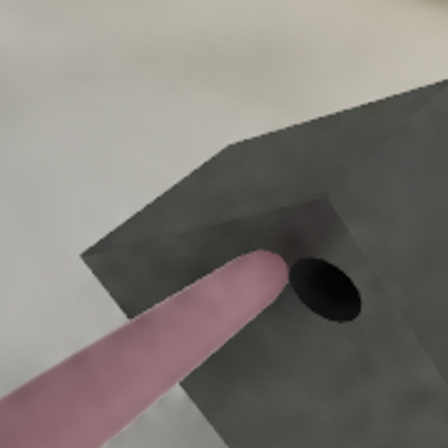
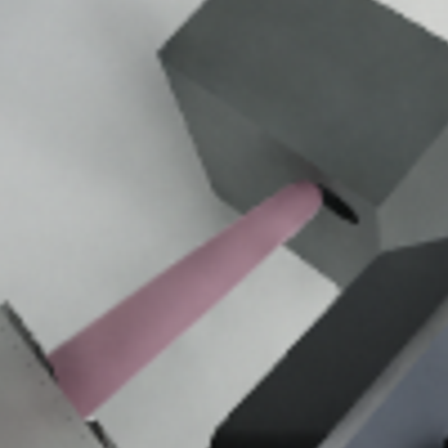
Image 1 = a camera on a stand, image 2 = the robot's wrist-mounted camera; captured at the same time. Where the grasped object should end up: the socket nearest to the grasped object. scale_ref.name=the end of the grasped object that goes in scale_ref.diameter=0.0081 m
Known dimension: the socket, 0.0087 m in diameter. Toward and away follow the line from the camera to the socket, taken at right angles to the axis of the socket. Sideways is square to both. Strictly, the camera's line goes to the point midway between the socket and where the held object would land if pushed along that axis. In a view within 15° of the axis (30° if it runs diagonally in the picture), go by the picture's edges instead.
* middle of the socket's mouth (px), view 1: [325, 290]
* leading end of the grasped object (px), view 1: [279, 262]
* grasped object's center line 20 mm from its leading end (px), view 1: [106, 386]
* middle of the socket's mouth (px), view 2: [334, 203]
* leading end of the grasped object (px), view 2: [315, 188]
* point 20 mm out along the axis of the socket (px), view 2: [248, 305]
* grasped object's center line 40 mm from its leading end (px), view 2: [97, 361]
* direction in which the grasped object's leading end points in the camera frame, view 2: [0.79, -0.59, 0.16]
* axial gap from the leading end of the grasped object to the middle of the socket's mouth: 1 mm
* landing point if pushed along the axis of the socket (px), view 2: [320, 182]
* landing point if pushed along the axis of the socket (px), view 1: [286, 256]
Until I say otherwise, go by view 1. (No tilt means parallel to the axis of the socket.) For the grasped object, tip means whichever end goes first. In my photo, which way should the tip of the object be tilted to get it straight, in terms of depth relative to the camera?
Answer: Away from the camera
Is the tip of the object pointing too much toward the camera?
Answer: Yes
